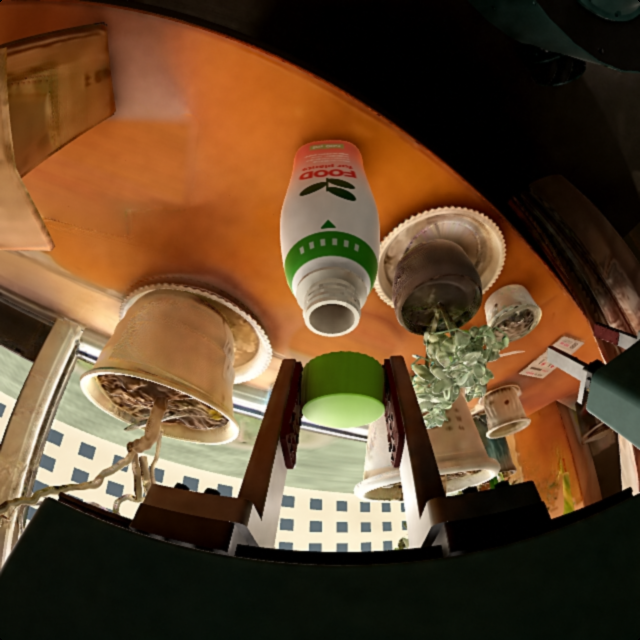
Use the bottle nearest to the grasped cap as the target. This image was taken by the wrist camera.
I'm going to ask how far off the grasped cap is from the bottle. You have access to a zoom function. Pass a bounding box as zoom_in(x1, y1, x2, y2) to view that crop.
zoom_in(260, 280, 450, 470)
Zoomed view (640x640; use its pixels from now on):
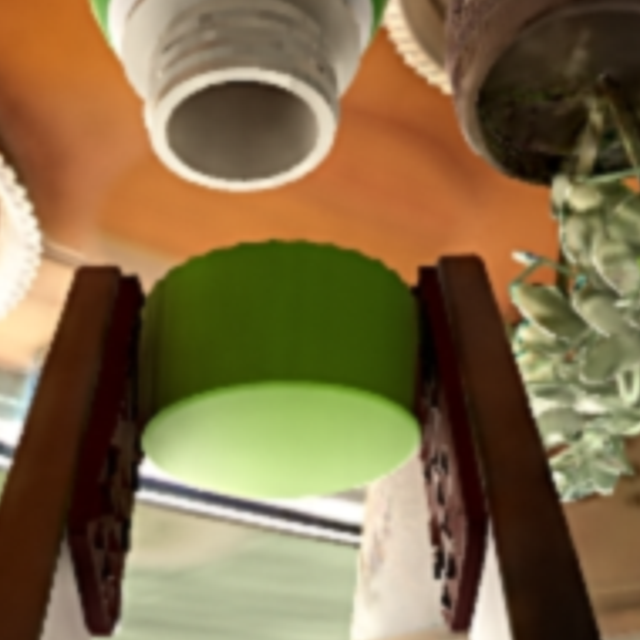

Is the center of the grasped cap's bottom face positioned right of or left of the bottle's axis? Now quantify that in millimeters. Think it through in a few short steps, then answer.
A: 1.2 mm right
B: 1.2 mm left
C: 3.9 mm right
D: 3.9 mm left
Leading end at (278, 320), bottle at (242, 133)
Gap along the axis ≈ 29.9 mm
Pushed straight on, it lands at (271, 124)
Its miss has a component of 29.6 px right
Scale that way ≈ 7.55 px/mm
Offset = 29.6 / 7.55 = 3.9 mm
Answer: C

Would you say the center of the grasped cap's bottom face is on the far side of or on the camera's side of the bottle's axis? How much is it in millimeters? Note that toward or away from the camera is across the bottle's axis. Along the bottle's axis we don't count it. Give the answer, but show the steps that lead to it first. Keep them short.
Leading end at (278, 320), bottle at (242, 133)
Gap along the axis ≈ 29.9 mm
Pushed straight on, it lands at (271, 124)
Its miss has a component of 8.5 px towards the camera
Scale that way ≈ 4.98 px/mm
Offset = 8.5 / 4.98 = 1.7 mm
Answer: camera's side, 1.7 mm

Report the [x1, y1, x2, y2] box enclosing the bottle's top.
[150, 68, 334, 190]

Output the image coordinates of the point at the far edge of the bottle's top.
(244, 191)

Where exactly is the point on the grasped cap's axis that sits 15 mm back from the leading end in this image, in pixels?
(281, 438)

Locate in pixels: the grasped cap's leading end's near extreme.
(279, 238)

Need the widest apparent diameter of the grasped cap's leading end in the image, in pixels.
275 px

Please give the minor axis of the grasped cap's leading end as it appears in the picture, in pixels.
145 px

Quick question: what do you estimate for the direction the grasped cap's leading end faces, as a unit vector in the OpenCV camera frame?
[0.02, -0.74, 0.67]

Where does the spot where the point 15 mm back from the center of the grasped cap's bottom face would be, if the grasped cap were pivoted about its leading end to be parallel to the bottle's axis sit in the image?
(282, 439)

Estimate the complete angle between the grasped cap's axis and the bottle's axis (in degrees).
1 degree
